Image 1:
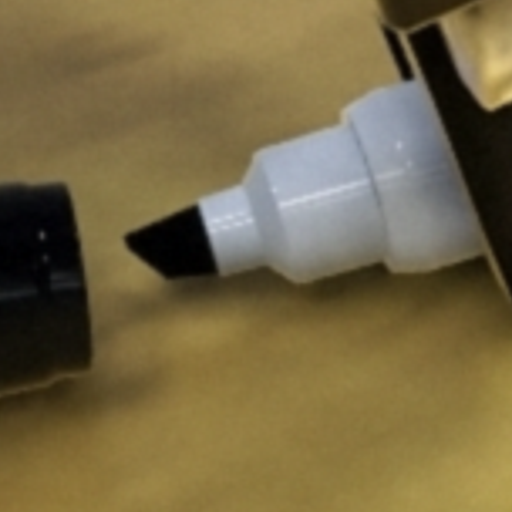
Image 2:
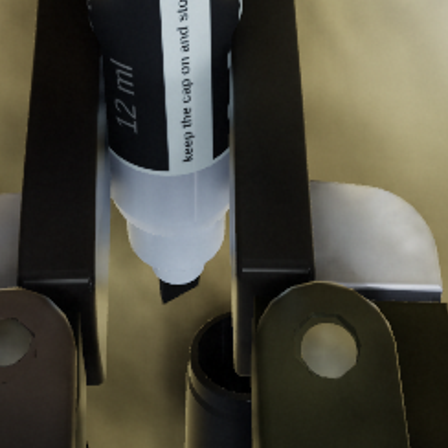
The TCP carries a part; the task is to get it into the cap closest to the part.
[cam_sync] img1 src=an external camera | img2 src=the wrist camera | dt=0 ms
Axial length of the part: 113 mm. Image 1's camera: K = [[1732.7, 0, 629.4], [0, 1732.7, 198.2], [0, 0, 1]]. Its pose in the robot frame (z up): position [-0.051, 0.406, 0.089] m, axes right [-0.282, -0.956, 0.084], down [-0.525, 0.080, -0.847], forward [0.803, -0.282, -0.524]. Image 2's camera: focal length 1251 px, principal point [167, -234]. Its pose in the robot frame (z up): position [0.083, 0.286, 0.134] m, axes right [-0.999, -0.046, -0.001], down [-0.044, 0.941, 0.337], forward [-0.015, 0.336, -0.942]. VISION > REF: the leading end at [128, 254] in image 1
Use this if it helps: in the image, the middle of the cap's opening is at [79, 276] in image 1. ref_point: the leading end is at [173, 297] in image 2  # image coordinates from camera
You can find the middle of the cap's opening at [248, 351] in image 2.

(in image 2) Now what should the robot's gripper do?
Tilt the part's rear end 11.2 deg away from the viewer, pivoting on its leading end. Shift the part 9.3 mm to the right and 4.9 mm toward the viewer. Then guide it straight in.
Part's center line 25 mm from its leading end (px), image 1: [410, 170]
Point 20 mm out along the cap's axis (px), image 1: [331, 240]
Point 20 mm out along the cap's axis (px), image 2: [243, 223]
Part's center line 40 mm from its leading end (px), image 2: [160, 71]
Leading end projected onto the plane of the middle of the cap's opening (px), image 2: [174, 326]
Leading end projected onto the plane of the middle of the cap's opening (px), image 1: [69, 262]
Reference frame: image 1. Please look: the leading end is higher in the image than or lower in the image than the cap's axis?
Higher
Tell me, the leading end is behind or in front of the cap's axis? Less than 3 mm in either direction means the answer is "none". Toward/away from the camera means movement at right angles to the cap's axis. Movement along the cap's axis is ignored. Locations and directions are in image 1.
Behind
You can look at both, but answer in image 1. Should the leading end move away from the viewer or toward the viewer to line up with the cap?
Toward
